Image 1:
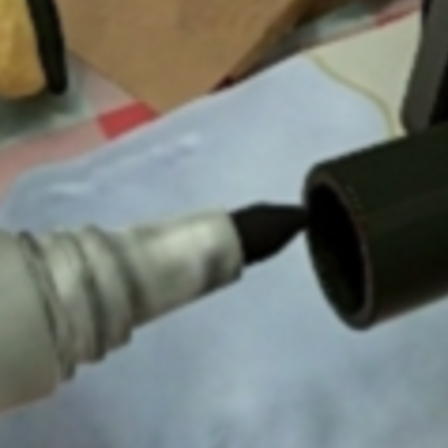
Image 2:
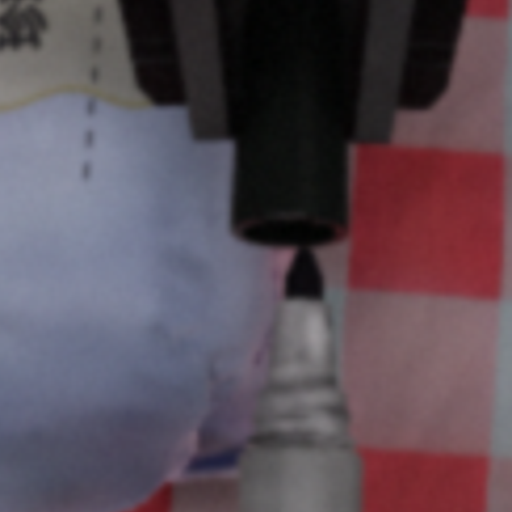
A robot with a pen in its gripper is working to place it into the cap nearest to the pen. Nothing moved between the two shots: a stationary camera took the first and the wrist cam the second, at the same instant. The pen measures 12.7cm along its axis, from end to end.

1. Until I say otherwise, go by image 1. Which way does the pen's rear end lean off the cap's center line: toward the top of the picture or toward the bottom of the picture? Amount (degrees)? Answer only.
Up, 1 degree
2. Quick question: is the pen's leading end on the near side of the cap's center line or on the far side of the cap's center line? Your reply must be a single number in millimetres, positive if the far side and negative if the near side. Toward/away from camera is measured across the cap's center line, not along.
-6.4
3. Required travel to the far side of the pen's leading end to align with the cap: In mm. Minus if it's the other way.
6.4
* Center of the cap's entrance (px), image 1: (336, 249)
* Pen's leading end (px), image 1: (306, 215)
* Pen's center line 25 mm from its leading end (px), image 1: (48, 306)
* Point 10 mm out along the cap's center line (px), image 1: (238, 285)
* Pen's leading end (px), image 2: (304, 248)
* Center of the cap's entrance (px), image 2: (289, 233)
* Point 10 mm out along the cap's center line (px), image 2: (288, 305)
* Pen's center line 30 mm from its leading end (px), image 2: (300, 479)
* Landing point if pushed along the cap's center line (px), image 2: (304, 218)
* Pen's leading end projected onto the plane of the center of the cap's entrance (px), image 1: (347, 200)
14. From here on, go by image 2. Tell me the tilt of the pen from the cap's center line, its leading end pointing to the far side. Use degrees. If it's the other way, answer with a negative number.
1
